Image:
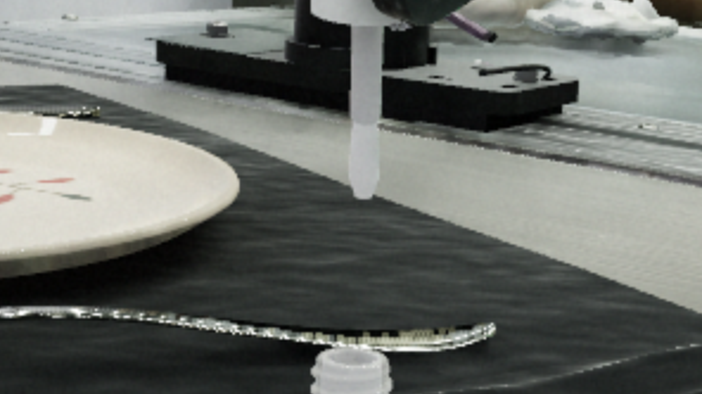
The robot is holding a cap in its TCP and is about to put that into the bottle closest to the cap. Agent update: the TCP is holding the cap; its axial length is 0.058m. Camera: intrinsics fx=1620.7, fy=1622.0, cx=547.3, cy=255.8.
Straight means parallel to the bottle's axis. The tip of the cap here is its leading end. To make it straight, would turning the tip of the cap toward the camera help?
Yes
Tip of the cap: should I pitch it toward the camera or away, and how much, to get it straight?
Toward, 8°
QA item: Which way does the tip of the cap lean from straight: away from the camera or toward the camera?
The tip leans 8° away from the camera.
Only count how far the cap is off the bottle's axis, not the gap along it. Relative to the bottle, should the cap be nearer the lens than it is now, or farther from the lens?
Nearer
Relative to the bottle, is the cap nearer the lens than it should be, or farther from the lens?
Farther
